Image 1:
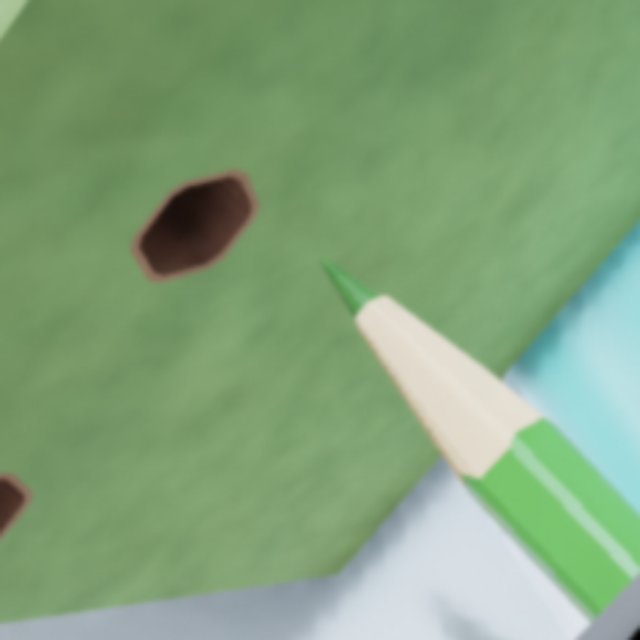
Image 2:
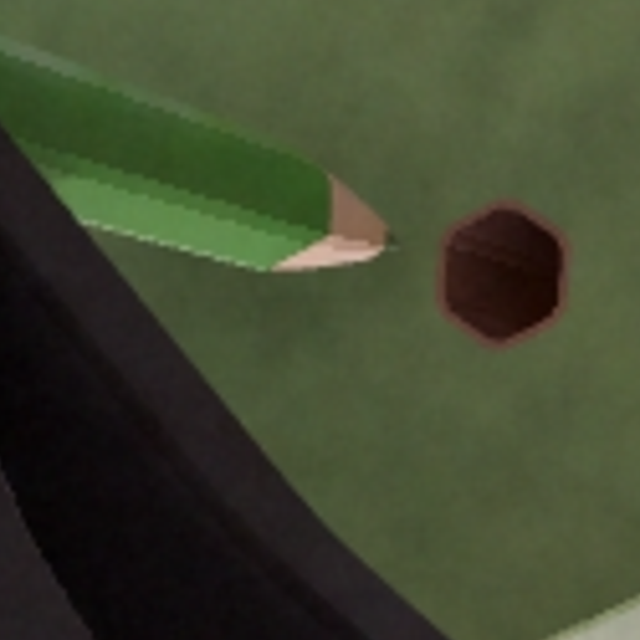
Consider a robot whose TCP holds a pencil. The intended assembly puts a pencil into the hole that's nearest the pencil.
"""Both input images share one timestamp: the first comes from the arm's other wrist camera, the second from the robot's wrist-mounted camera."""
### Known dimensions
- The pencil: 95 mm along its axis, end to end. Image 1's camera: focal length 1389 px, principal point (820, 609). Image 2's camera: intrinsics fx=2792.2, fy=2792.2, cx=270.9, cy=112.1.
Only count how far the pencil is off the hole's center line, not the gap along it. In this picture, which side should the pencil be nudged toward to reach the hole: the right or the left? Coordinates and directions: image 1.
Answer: It should be nudged toward the left.

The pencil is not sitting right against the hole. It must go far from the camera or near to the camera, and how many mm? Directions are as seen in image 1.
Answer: Near to the camera, by 2 mm.
